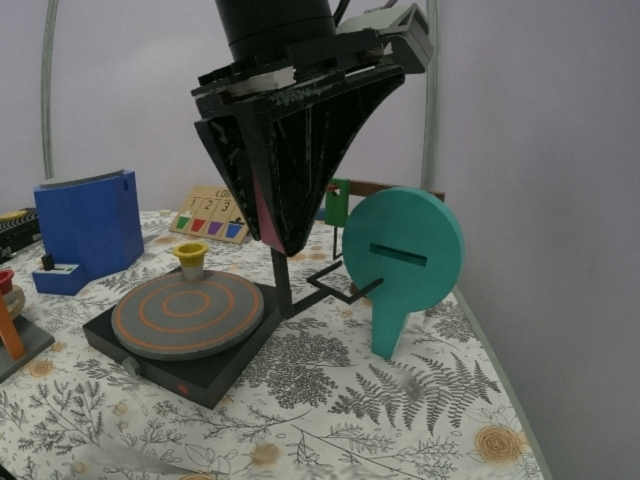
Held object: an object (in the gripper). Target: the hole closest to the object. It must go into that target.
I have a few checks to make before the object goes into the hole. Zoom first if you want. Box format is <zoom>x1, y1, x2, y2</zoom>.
<zoom>200, 130, 440, 370</zoom>
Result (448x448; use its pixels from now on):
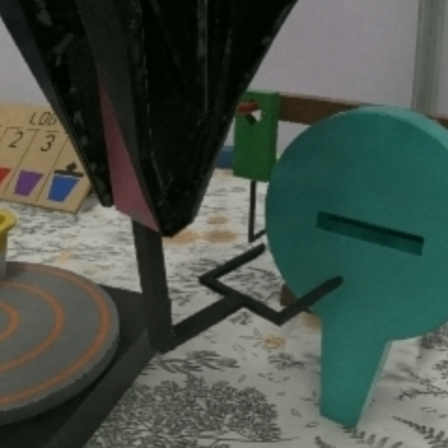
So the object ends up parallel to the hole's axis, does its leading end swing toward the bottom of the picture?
yes
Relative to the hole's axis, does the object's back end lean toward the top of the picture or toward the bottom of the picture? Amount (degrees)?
7° down
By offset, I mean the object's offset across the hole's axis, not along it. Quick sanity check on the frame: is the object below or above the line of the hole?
Below
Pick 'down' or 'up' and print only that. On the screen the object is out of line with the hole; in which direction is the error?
down
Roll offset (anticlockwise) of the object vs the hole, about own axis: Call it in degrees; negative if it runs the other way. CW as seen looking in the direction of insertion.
1
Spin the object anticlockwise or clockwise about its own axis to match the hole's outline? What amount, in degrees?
1° clockwise
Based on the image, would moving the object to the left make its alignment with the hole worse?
Yes
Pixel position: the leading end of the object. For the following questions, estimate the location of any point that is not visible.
(300, 262)
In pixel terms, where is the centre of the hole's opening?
(368, 232)
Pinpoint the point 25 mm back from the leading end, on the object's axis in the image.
(260, 286)
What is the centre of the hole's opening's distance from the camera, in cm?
26.0 cm
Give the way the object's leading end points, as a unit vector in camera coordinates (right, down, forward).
[0.73, -0.33, 0.61]
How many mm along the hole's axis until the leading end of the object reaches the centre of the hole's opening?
22.2 mm
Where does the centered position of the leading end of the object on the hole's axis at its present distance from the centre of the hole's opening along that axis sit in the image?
(349, 249)
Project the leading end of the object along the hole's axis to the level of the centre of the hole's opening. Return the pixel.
(322, 245)
